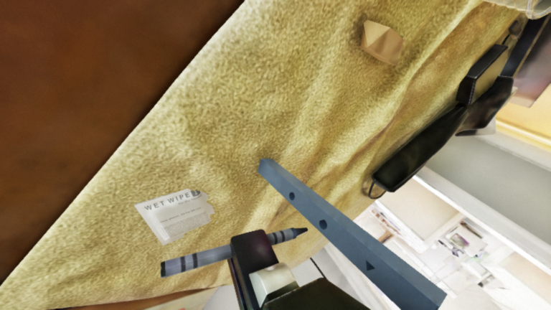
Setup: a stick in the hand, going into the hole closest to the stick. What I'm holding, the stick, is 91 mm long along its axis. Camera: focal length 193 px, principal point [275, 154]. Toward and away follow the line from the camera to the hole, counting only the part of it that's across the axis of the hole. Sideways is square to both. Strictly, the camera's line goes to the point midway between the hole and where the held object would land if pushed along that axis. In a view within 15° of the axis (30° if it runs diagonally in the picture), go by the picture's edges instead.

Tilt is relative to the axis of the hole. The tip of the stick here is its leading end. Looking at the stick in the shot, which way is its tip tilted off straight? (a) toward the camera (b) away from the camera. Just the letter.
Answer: a
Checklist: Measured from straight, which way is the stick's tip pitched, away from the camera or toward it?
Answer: The tip is pitched 8° toward the camera.
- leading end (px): [307, 229]
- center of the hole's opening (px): [323, 224]
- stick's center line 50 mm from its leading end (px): [241, 247]
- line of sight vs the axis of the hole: 42 deg
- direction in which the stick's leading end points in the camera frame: [0.86, -0.03, 0.50]
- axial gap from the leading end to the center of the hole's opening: 18.1 mm
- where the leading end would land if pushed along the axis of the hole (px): [323, 224]
